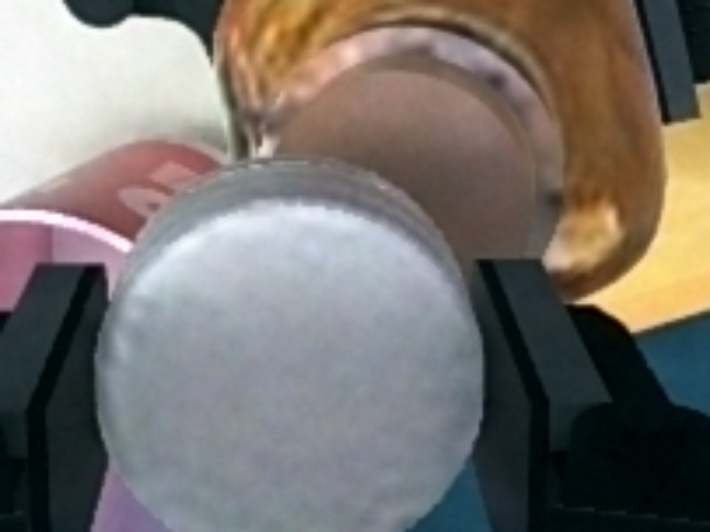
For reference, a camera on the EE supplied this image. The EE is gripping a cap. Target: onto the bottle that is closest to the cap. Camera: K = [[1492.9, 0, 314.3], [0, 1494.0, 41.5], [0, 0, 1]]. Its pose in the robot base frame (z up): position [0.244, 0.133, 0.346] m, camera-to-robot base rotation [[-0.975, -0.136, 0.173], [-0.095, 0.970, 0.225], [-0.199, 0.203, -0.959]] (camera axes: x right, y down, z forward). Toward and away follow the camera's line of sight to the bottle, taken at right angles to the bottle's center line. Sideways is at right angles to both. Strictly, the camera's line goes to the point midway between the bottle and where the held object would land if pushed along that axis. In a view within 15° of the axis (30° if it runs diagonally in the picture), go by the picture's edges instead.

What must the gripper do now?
Tilt the cap's rear end 11° left and 6° away from the camera, pivoting on its leading end. Move the cap 4.5 mm right and 11.4 mm towards the camera. Then guide it straight on.

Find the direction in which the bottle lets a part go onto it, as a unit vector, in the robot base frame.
[0.00, 0.00, -1.00]

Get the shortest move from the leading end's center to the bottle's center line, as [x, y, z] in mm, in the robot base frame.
[-8.2, -9.2, 0.0]

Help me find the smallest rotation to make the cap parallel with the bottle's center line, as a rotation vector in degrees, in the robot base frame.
[-2, 12, 0]

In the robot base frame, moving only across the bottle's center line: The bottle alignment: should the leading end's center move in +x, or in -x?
-x

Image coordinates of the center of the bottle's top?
(397, 205)

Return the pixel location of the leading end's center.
(290, 325)

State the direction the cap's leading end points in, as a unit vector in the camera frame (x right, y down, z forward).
[-0.02, -0.20, 0.98]

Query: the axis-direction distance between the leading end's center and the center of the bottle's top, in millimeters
17.8

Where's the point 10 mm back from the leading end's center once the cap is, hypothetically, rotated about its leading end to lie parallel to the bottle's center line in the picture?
(269, 362)

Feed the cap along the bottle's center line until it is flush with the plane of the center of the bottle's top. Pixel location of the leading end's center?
(322, 267)
